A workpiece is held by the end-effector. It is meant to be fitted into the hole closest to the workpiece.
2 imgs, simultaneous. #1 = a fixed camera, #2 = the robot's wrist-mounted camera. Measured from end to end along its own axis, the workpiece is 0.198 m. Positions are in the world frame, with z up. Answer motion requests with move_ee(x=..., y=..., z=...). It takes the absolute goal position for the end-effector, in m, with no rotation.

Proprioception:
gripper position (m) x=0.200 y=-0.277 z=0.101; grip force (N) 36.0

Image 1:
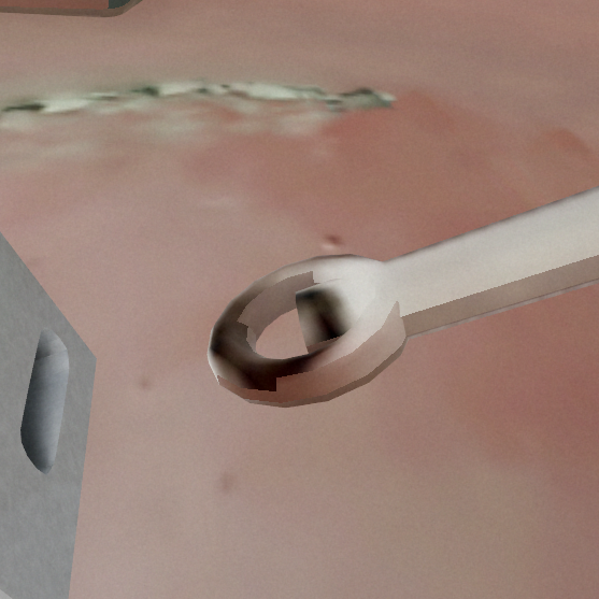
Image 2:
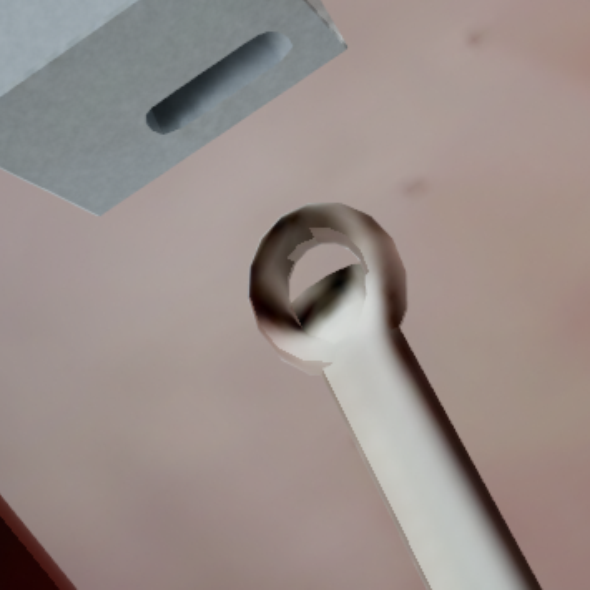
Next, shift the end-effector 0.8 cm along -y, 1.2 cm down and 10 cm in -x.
move_ee(x=0.100, y=-0.285, z=0.089)
